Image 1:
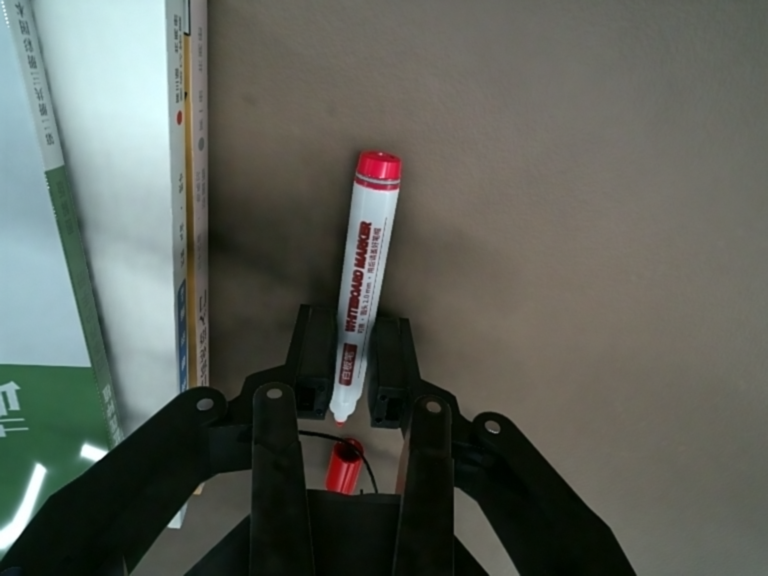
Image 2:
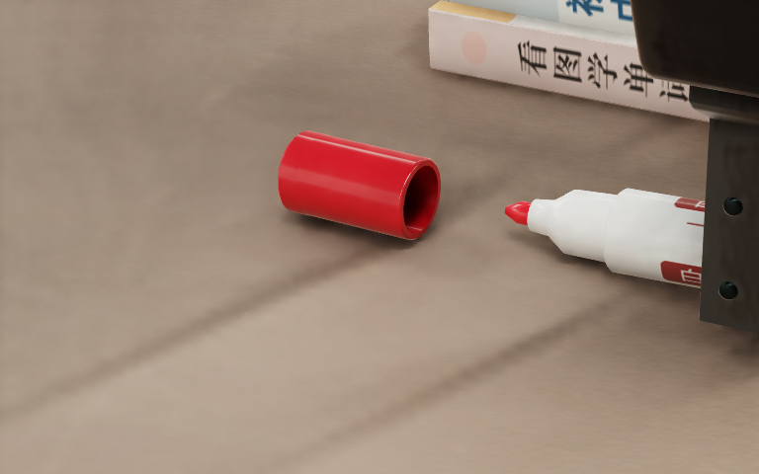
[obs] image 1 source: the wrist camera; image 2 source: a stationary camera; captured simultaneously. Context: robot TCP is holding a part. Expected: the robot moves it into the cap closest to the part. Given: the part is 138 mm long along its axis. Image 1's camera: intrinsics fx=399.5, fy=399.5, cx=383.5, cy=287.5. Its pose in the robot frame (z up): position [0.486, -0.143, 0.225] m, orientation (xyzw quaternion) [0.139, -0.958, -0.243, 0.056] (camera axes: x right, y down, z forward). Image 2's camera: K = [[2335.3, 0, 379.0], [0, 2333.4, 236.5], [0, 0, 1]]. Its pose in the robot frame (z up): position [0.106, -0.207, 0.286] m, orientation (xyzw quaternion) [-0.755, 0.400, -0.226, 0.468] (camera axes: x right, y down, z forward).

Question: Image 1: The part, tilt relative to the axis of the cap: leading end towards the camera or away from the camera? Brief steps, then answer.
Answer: If it were straight, the part would be seen about 43° from end-on
It's seen about 41° from end-on
Its back end leans 43 - 41 = 2° towards the camera, so its leading end points away from the camera
Final answer: away
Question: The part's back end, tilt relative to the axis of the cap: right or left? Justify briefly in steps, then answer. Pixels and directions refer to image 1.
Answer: Leading end at (339, 425)
50 mm back along its center line: (351, 350)
If it were straight, that would be at (357, 349)
The difference has a component of 6.1 px left
At about 2.17 px/mm, that's 6.1 / 2.17 = 2.8 mm
Its back end leans asin(2.8 / 50) = 3° that way, so its leading end points right
Final answer: left
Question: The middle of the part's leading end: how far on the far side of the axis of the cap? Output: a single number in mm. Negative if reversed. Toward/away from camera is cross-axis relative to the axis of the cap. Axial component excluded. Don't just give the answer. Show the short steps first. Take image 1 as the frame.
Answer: Image 1: leading end at (339, 425), cap at (349, 450)
Image 2: leading end at (506, 210), cap at (420, 199)
Let g be the gap along the axis, d the offset away from image 1's camera, and s the offset to the right in image 1
s ≈ -8.2 mm
In image 1 it looks 10.4 mm out along the axis: 0.64 g + 0.77 d + 0.02 s = 10.4
In image 2 it looks -1.8 mm across the axis (down is positive): 0.93 d + 0.36 s = -1.8
Solving: g = 15.0 mm, d = 1.2 mm
Final answer: 1.2
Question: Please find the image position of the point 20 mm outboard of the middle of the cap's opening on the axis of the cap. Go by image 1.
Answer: (356, 423)
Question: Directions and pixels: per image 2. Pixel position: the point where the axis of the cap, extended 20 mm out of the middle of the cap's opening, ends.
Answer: (509, 220)
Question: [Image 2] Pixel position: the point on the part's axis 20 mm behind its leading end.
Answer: (599, 226)
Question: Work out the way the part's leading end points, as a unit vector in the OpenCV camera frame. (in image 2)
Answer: [-0.89, -0.16, 0.43]
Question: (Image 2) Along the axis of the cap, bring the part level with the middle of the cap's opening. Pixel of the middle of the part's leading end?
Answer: (440, 194)
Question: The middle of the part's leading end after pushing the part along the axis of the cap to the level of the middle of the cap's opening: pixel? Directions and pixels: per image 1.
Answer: (334, 444)
